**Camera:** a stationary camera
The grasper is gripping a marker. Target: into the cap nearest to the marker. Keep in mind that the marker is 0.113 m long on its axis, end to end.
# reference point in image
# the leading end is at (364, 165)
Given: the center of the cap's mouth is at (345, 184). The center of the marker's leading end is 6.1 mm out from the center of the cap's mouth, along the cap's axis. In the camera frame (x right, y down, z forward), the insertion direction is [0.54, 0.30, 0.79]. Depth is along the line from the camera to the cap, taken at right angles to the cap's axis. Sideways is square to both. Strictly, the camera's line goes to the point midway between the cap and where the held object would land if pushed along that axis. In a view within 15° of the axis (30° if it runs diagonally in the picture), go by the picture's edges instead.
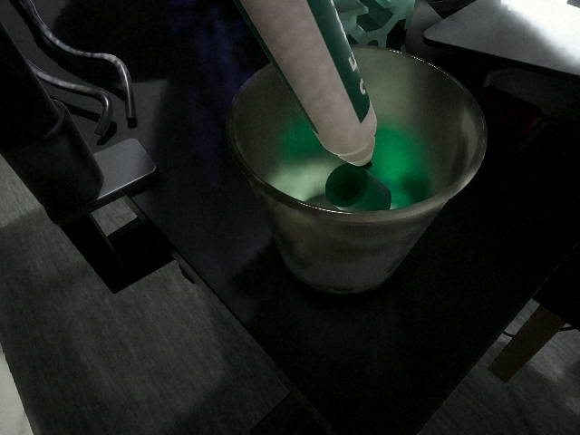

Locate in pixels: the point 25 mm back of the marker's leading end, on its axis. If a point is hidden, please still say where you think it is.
(342, 120)
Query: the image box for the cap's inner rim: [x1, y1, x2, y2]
[329, 167, 362, 201]
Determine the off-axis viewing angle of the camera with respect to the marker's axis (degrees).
33
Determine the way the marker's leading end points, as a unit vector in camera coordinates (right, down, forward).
[0.39, 0.39, 0.84]
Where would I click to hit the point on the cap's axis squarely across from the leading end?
(337, 177)
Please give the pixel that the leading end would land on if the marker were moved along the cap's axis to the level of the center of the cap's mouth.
(372, 172)
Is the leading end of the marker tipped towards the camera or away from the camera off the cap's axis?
away
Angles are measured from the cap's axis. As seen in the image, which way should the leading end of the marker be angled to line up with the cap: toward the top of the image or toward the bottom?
top
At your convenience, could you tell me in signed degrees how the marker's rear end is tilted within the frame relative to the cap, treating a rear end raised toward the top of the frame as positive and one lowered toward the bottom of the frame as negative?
+10°
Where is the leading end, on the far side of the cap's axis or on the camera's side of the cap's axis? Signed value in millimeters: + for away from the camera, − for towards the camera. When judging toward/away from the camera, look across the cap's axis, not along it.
-4.6
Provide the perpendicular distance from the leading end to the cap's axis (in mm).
10.0
